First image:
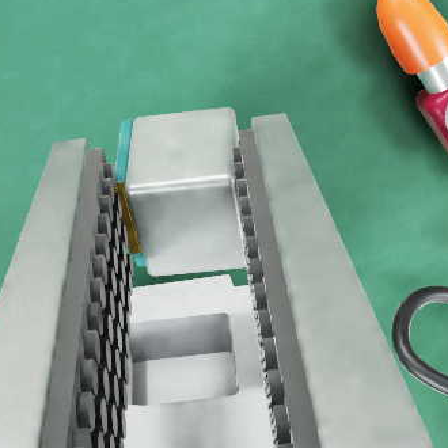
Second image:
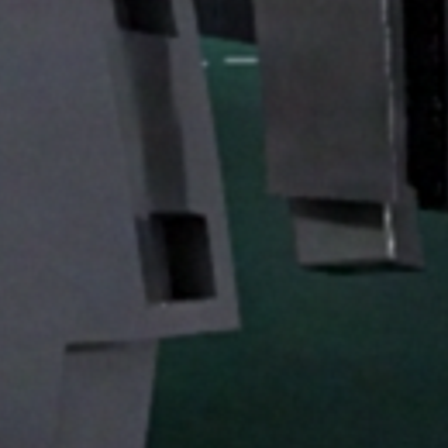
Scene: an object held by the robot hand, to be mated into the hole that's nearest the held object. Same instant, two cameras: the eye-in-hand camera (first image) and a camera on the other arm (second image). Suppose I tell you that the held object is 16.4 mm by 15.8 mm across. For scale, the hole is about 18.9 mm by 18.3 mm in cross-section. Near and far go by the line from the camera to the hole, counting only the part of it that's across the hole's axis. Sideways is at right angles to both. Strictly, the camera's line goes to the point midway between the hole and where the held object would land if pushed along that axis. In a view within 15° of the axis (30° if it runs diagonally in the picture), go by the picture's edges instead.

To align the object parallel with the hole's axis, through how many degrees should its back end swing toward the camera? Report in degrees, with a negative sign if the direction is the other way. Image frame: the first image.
-4

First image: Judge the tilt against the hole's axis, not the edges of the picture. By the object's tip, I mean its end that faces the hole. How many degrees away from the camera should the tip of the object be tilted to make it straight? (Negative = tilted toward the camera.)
-4°

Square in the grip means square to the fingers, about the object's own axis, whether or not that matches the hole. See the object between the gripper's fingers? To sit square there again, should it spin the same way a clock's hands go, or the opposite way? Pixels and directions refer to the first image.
It should spin the opposite way to a clock's hands, by 5°.

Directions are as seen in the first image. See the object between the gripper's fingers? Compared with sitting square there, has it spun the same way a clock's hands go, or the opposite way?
It has spun the same way as a clock's hands, by 5°.

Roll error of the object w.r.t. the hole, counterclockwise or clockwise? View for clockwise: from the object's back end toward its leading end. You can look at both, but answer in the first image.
clockwise

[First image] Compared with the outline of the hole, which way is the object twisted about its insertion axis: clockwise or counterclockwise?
It's twisted clockwise.

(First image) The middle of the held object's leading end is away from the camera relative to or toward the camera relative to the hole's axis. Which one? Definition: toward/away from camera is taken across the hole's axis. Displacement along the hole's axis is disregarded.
toward

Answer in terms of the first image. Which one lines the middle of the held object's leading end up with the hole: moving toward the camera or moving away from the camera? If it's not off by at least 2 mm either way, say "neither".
away

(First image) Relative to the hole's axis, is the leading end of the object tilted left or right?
right

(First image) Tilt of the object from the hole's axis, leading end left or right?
right
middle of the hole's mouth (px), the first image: [178, 357]
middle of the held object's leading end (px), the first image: [194, 234]
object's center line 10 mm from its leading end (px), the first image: [183, 184]
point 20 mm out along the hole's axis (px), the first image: [166, 271]
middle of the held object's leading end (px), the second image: [311, 230]
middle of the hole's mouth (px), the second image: [184, 257]
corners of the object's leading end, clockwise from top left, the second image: [283, 182], [326, 194], [337, 277], [296, 269]
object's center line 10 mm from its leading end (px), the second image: [366, 226]
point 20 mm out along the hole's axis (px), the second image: [278, 252]
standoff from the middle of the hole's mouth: 30 mm
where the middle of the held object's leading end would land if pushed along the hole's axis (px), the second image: [165, 238]
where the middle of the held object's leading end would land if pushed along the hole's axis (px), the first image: [210, 371]

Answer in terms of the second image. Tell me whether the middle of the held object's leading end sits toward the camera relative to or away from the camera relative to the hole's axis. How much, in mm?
toward, 5 mm

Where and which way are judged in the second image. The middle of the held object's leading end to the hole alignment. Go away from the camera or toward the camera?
away

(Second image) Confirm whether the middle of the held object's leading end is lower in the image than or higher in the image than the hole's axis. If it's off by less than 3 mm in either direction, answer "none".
higher

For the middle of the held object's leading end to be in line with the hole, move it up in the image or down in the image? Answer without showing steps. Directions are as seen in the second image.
down
